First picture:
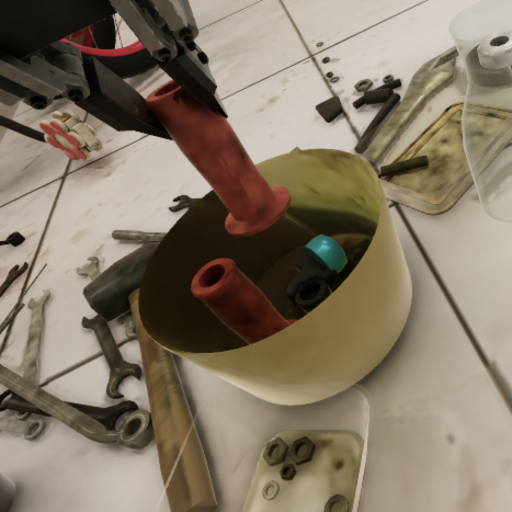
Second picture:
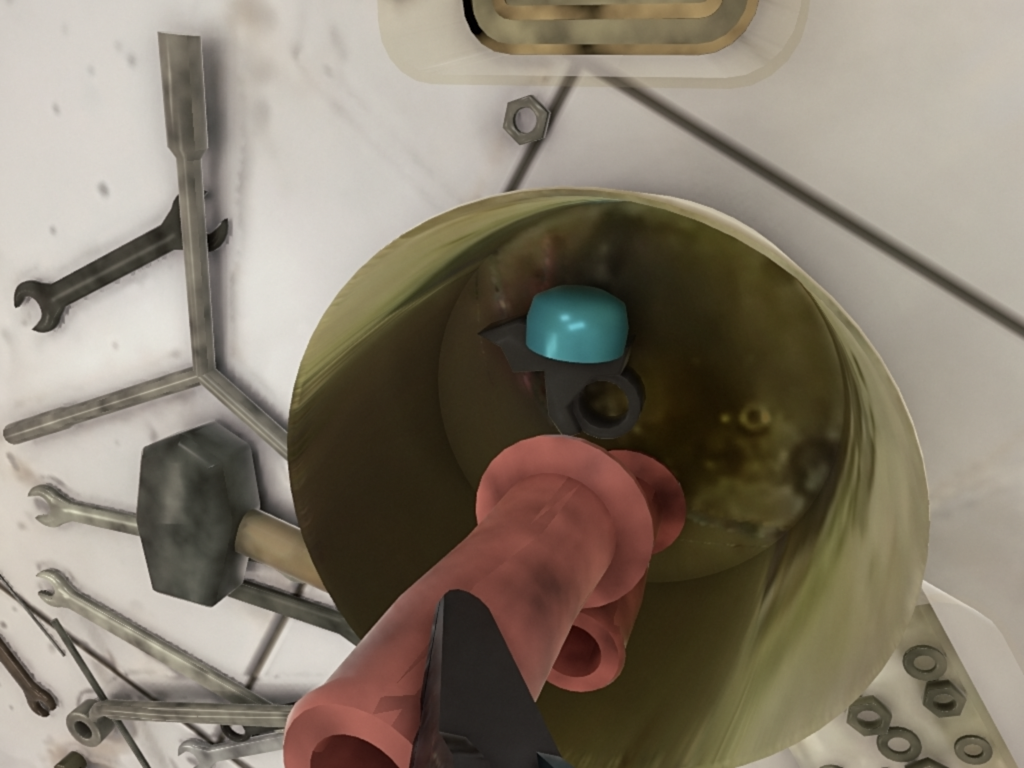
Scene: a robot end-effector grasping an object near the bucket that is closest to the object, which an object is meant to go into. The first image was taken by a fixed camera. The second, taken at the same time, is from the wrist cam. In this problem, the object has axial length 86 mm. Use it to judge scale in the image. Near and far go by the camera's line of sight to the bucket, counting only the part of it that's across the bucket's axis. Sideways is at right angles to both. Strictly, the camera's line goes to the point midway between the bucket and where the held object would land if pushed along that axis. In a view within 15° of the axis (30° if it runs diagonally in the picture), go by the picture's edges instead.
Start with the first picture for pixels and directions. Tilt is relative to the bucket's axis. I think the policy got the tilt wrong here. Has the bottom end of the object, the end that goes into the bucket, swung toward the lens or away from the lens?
toward

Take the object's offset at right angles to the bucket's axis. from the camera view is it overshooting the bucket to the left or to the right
to the right

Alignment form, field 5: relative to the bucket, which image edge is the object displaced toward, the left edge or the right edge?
Right edge
